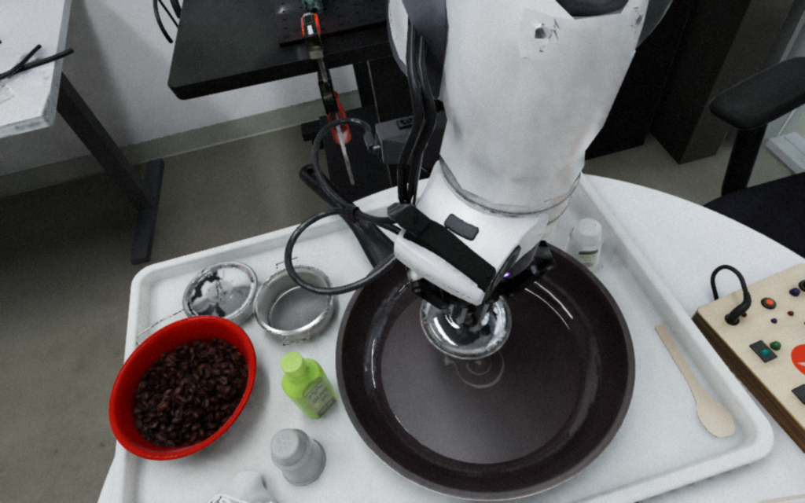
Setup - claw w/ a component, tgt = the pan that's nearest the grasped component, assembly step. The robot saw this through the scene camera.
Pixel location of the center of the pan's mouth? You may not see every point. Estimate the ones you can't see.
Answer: (477, 339)
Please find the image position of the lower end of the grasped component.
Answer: (465, 316)
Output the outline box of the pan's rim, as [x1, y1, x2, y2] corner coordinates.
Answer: [342, 231, 627, 492]
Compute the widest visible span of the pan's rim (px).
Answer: 287 px
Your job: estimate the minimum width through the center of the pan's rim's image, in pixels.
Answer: 258 px
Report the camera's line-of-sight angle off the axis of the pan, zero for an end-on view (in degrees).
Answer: 27 degrees
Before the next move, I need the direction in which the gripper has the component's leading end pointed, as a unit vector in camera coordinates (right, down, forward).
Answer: [-0.01, 0.57, 0.82]
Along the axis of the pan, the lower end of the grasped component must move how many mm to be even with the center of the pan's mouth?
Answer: 31.4 mm
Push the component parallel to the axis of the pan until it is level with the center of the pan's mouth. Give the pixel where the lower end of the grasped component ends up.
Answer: (465, 331)
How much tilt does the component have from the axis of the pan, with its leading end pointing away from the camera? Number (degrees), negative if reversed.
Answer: 2
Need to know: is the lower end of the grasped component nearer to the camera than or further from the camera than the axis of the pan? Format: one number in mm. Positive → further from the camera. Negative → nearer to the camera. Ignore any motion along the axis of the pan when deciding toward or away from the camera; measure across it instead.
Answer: 9.2
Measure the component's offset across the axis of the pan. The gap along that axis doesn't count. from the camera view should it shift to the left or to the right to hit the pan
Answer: to the right
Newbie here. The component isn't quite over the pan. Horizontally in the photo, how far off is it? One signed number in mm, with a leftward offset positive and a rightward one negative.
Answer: +12.6 mm
